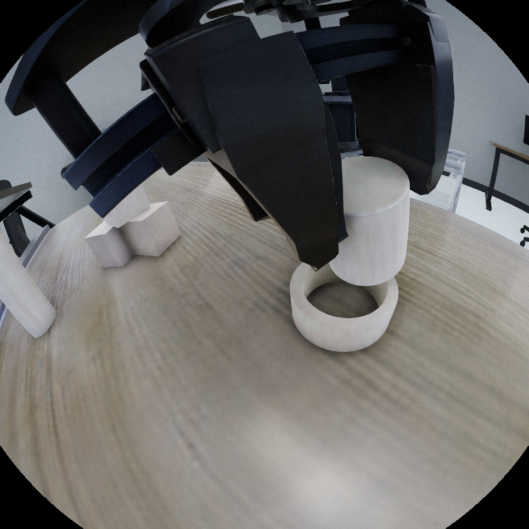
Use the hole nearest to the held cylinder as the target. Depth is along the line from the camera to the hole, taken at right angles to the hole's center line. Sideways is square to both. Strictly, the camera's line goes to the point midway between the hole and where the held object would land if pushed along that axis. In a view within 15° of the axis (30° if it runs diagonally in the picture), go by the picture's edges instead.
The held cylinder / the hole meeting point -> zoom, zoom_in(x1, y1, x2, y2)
zoom_in(280, 140, 500, 360)
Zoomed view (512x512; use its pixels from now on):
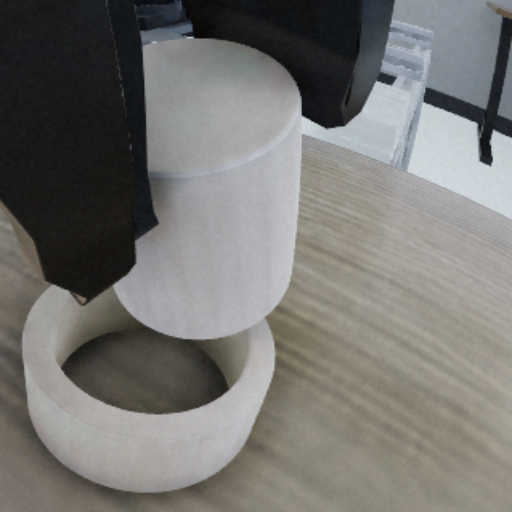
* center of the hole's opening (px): (151,330)
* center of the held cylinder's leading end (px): (200,259)
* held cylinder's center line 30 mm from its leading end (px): (177,93)
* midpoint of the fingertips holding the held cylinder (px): (190,154)
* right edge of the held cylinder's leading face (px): (292,262)
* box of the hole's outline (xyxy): [50, 270, 248, 411]
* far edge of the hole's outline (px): (162,270)
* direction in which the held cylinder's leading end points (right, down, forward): [0.40, 0.59, 0.70]
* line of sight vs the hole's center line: 47°
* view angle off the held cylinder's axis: 40°
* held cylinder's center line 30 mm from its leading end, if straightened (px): (218,66)
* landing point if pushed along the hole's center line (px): (193,307)
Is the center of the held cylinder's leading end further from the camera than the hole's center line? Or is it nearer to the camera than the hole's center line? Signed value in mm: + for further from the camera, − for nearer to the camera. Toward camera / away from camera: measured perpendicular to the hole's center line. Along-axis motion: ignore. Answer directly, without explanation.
7.3
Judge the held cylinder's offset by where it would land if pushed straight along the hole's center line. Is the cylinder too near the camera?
No
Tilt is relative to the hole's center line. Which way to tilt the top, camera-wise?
Away from the camera.
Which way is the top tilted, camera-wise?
Toward the camera.
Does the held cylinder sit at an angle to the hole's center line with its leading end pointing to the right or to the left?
right
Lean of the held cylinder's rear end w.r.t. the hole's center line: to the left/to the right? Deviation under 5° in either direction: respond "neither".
left
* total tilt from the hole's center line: 19°
